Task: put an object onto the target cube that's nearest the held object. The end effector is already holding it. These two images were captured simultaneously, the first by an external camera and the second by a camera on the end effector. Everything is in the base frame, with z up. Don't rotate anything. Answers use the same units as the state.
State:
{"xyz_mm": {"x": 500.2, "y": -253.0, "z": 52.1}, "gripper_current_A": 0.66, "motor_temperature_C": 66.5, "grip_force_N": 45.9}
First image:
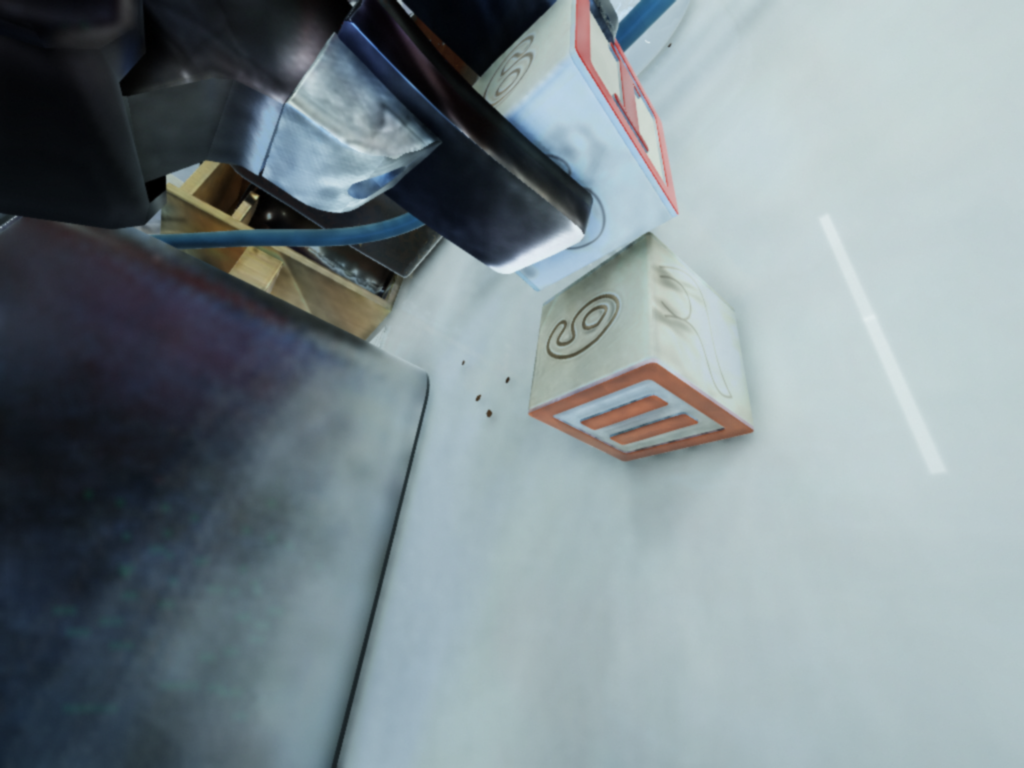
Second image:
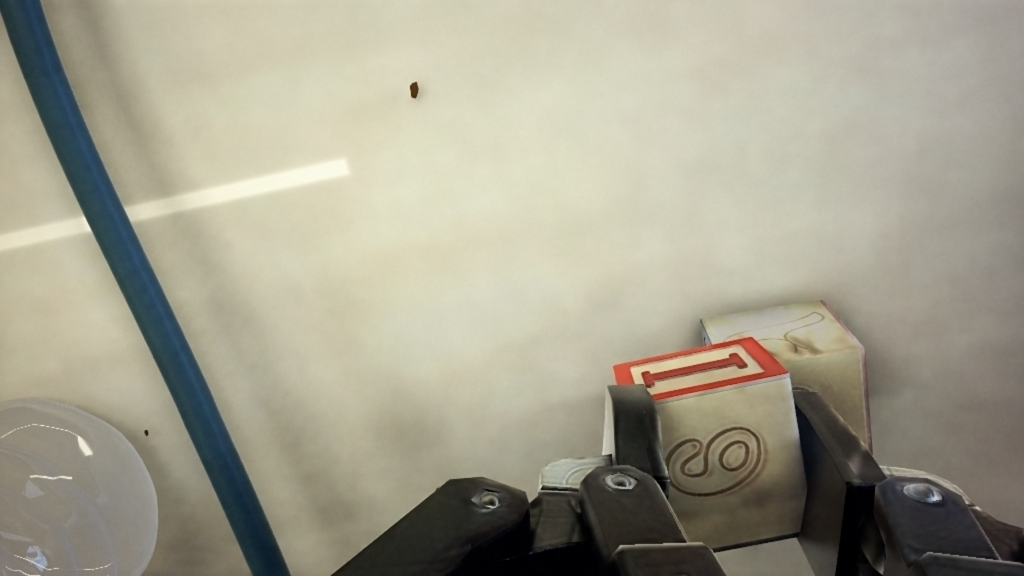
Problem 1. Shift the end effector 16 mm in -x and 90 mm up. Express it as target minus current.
{"x": -16.0, "y": 0.0, "z": 90.0}

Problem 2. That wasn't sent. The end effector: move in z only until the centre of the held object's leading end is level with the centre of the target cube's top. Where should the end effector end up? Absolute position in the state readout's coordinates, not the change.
{"x": 500.2, "y": -253.0, "z": 46.5}

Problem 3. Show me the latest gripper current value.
0.66 A
